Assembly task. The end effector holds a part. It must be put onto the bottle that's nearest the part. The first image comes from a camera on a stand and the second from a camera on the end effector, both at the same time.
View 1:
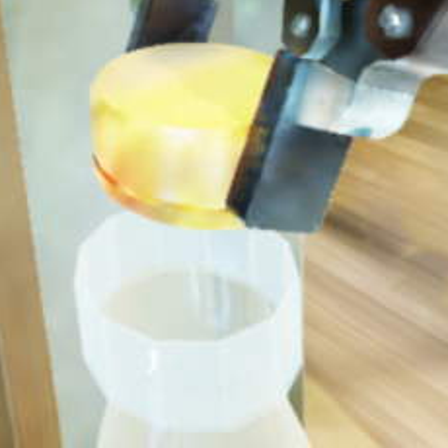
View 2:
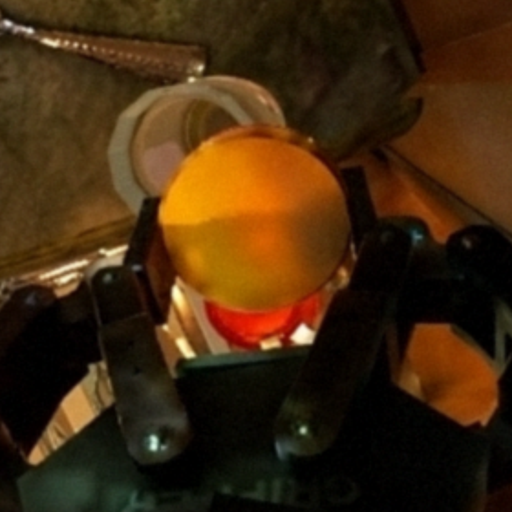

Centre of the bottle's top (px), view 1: (182, 261)
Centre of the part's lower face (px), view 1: (199, 167)
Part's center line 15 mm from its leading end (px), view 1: (197, 112)
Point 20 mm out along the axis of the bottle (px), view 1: (176, 181)
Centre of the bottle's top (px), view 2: (181, 159)
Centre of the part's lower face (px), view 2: (258, 208)
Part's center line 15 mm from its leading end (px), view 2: (255, 220)
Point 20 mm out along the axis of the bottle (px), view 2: (168, 166)
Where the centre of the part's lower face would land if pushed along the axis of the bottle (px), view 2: (260, 205)
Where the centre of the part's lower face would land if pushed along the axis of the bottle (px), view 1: (200, 188)
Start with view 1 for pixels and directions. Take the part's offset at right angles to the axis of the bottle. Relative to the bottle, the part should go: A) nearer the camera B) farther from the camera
A
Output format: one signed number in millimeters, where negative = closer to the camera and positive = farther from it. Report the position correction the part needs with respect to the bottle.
-27.9
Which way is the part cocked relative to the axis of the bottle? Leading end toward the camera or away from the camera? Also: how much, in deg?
Toward, 1°
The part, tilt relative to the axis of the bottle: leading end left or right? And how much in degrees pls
Left, 2°
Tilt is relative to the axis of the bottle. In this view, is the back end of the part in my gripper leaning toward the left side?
No
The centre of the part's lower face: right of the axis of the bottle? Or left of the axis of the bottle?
Right
